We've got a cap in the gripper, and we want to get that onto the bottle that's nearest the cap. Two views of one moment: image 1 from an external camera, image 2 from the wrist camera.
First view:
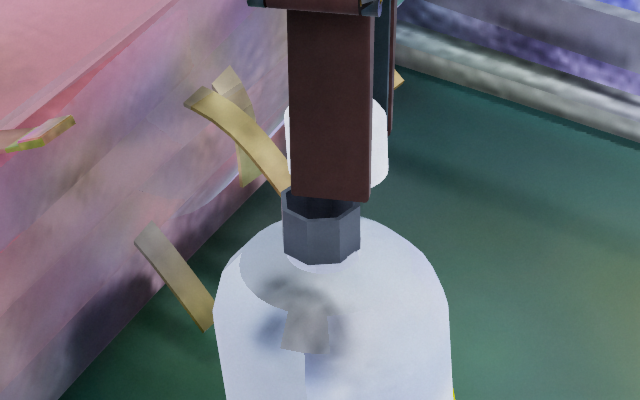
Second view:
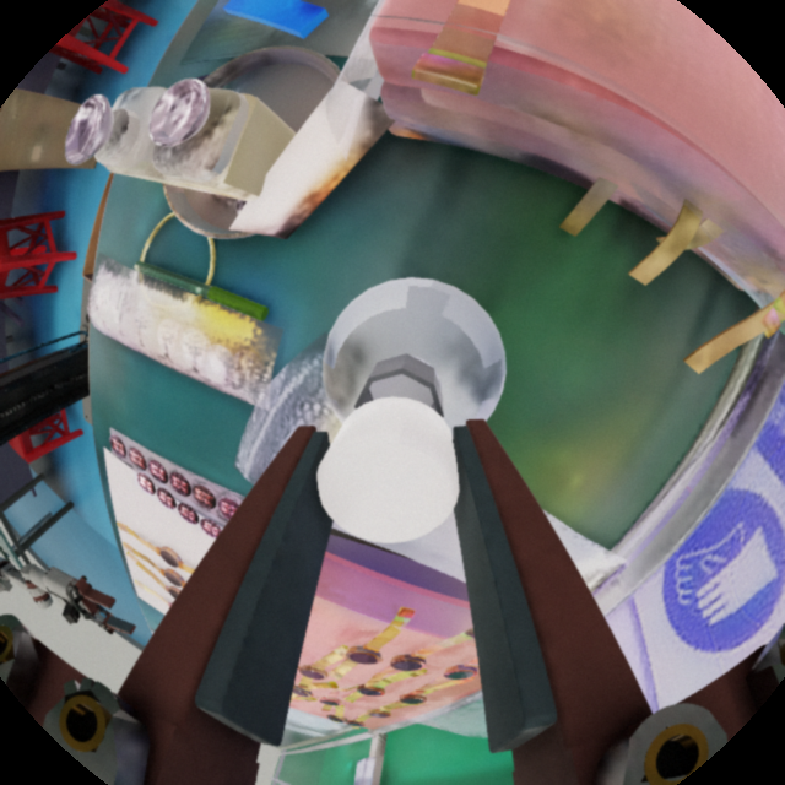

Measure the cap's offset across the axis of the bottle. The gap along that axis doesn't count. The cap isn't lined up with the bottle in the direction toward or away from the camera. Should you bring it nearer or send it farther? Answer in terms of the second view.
Nearer
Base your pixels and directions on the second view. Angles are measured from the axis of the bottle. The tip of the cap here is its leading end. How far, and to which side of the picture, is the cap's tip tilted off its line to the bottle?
4° to the left
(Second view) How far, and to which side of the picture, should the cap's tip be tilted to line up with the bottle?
4° to the right
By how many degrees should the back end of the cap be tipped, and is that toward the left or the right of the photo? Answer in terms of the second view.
4°, toward the left.
